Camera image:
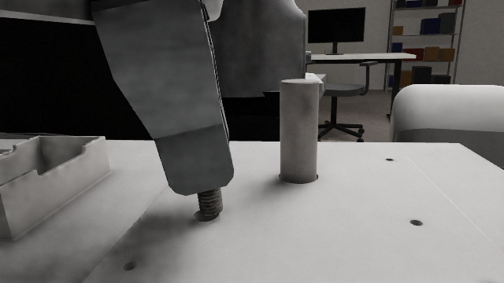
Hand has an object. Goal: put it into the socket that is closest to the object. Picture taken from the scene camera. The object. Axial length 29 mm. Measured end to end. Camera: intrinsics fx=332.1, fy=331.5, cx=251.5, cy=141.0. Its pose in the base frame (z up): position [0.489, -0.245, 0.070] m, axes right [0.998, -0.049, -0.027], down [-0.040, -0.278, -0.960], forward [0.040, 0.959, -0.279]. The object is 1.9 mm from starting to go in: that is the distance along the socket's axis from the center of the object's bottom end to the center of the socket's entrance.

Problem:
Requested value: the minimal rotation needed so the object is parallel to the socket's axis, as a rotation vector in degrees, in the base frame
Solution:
[-2, 3, 0]
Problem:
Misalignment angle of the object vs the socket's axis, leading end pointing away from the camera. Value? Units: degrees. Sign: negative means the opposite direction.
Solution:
1
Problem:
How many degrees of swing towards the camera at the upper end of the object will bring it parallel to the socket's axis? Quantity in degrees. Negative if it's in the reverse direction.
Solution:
-1
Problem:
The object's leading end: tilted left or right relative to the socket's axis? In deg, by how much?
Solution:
right, 3 deg
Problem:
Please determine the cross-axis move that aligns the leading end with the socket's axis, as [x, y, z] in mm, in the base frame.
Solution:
[-2.2, 0.5, 0.0]
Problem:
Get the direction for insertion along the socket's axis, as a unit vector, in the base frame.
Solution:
[0.00, 0.00, -1.00]
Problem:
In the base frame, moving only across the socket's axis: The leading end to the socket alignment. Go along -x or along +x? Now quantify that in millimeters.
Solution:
-x, 2.2 mm
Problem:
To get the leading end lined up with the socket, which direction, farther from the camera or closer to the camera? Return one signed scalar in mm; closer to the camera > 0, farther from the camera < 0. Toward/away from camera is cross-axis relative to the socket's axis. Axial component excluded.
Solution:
-0.8
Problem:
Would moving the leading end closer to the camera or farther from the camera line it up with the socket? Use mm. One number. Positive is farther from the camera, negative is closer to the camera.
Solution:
0.8
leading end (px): (211, 210)
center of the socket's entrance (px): (205, 214)
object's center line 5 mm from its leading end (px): (209, 197)
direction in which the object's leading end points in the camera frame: [0.08, 0.95, 0.31]
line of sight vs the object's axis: 61 deg
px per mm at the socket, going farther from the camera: 1.4
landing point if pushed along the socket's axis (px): (211, 215)
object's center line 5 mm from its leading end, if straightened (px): (210, 196)
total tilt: 4 deg
